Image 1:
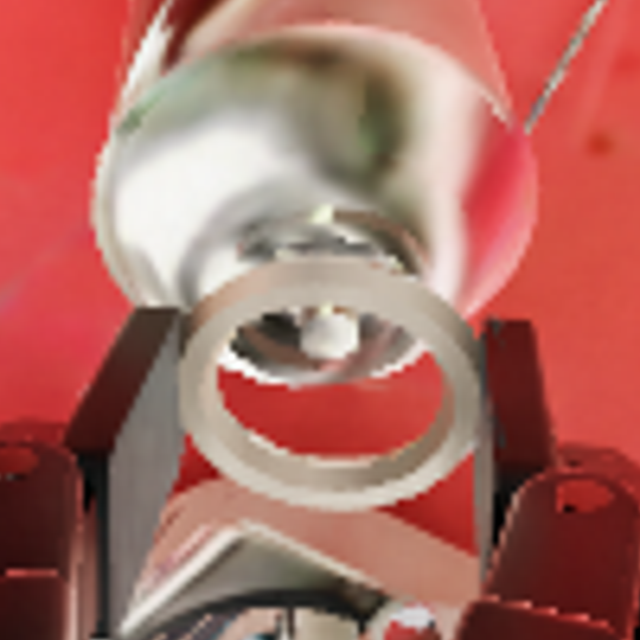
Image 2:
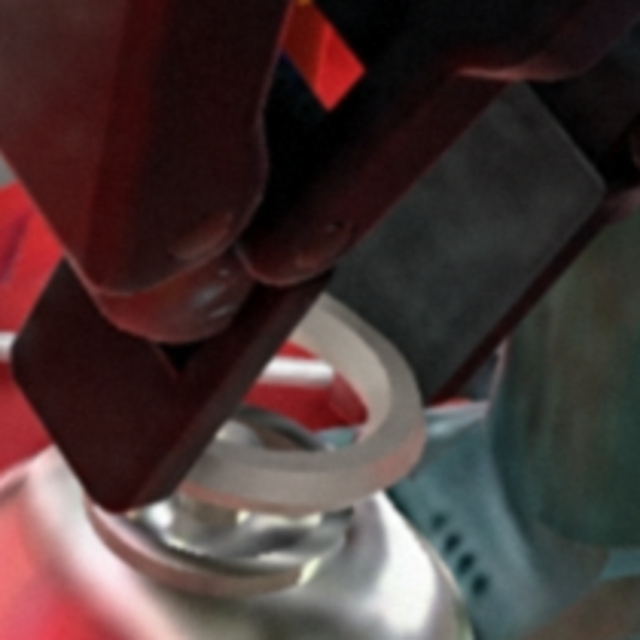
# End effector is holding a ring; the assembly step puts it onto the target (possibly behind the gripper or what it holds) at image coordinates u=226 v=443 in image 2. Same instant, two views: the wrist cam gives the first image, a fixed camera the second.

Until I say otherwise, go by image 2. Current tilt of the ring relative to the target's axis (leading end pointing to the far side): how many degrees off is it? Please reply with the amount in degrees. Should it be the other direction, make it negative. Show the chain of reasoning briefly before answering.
Leading end at (231, 400)
10 mm back along its center line: (258, 322)
If it were straight, that would be at (245, 324)
The difference has a component of 4.8 px to the far side
At about 5.72 px/mm, that's 4.8 / 5.72 = 0.8 mm
Its back end leans asin(0.8 / 10) = 5° that way, so its leading end points to the near side
Answer: -5
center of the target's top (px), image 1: (329, 337)
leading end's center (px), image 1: (331, 371)
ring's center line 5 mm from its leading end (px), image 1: (328, 400)
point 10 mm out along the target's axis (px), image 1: (333, 394)
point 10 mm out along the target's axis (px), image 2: (239, 371)
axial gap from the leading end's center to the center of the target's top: 5.8 mm
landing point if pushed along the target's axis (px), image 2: (224, 441)
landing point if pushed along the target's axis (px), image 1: (329, 339)
